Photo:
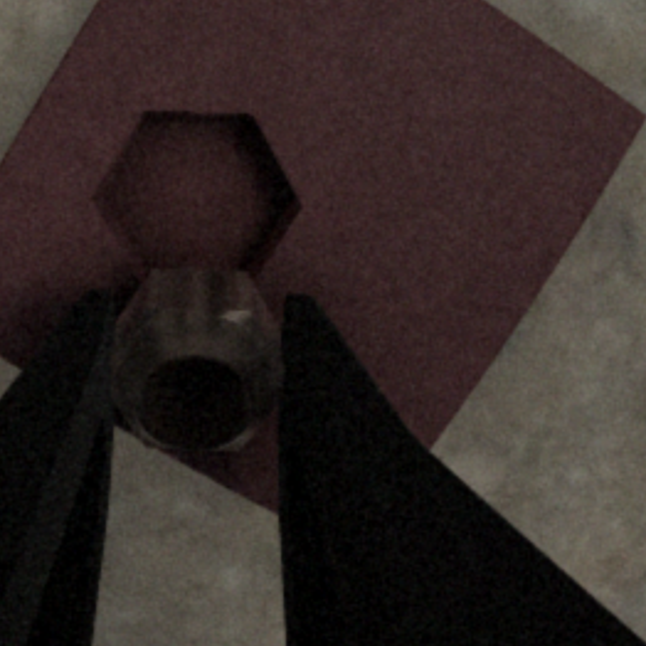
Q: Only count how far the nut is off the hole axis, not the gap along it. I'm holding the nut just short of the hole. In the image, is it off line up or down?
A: down
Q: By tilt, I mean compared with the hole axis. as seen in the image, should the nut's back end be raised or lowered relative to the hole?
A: it should be raised.
